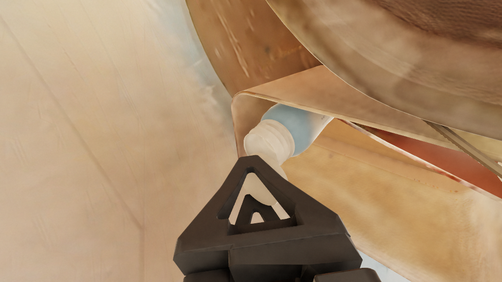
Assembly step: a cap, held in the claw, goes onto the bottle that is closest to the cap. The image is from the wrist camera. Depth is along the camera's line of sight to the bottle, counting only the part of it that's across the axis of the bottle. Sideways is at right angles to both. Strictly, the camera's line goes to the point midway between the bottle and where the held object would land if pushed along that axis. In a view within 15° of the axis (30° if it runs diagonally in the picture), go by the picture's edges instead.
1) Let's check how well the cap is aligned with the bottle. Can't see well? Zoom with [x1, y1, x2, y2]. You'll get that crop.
[210, 100, 350, 240]
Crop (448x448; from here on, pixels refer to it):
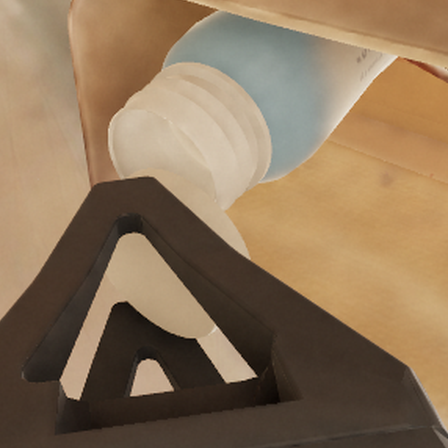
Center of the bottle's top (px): (159, 169)
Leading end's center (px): (182, 237)
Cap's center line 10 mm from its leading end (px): (157, 261)
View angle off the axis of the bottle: 54°
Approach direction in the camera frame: [0.64, -0.49, 0.59]
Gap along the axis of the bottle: 2 mm
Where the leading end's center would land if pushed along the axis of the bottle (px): (188, 232)

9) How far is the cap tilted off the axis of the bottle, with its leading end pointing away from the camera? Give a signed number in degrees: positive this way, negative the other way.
-2

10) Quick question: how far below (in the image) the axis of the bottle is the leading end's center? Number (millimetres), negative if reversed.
16

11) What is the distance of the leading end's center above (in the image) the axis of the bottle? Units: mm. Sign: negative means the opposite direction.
-16
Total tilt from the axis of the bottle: 2°
